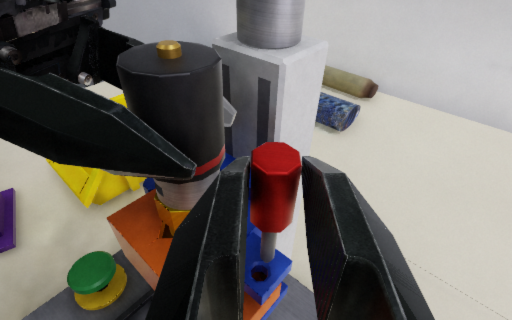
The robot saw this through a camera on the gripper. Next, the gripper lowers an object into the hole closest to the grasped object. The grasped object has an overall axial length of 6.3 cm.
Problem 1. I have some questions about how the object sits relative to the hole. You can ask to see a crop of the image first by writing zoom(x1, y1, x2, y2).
zoom(230, 200, 330, 300)
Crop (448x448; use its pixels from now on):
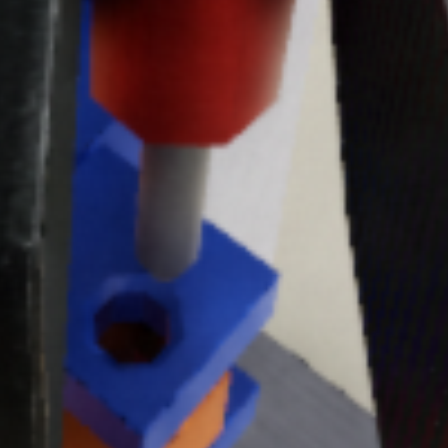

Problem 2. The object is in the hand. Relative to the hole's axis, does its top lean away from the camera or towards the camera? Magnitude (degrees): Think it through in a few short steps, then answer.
Leading end at [164, 271]
30 mm back along its center line: [180, 95]
If it were straight, that would be at [179, 78]
The difference has a component of 15.9 px towards the camera
At about 9.4 px/mm, that's 15.9 / 9.4 = 1.7 mm
Its top leans asin(1.7 / 30) = 3° that way, so its leading end points away from the camera
Answer: 3° towards

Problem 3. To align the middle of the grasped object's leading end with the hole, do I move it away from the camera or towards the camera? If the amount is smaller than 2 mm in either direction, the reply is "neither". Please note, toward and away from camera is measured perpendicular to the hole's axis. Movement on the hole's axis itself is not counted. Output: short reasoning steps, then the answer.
Leading end at [164, 271], hole at [133, 320]
Gap along the axis ≈ 1.2 mm
Pushed straight in, it lands at [163, 277]
Its miss has a component of 45.5 px away from the camera
Scale that way ≈ 9.32 px/mm
Offset = 45.5 / 9.32 = 4.9 mm
Answer: towards
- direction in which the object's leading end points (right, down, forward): [-0.02, 0.74, 0.68]
